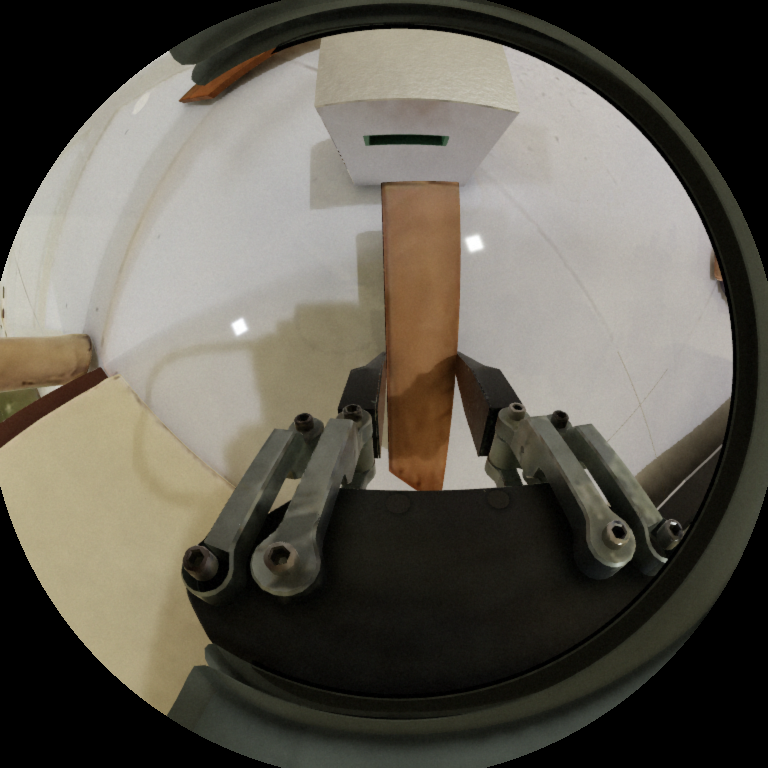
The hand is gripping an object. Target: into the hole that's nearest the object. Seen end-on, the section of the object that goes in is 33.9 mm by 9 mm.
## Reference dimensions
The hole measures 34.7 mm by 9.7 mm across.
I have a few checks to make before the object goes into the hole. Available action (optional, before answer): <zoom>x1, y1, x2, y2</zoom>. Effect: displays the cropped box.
<zoom>200, 0, 650, 450</zoom>
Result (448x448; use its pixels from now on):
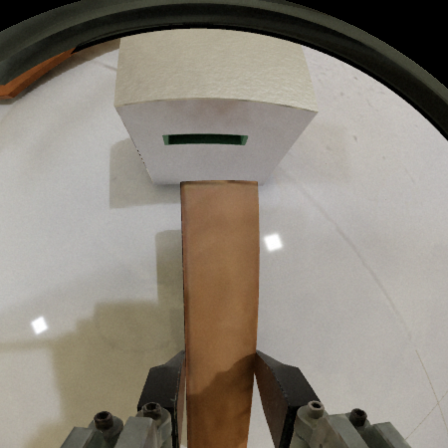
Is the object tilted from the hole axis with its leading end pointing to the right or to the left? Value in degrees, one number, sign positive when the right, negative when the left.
0
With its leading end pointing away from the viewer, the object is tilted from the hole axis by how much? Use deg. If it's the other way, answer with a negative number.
-3
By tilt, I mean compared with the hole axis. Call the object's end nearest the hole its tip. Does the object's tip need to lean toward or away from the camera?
It needs to lean away from the camera.
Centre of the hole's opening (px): (205, 138)
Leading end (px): (218, 181)
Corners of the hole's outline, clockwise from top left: (166, 135), (244, 135), (241, 144), (168, 144)
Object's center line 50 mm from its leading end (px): (221, 287)
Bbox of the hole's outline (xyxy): [166, 135, 244, 144]
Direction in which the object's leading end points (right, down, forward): [-0.03, -0.91, -0.41]
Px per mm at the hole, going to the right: 2.2
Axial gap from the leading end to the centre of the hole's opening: 24.0 mm
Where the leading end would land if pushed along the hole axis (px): (216, 138)
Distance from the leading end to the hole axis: 5.2 mm
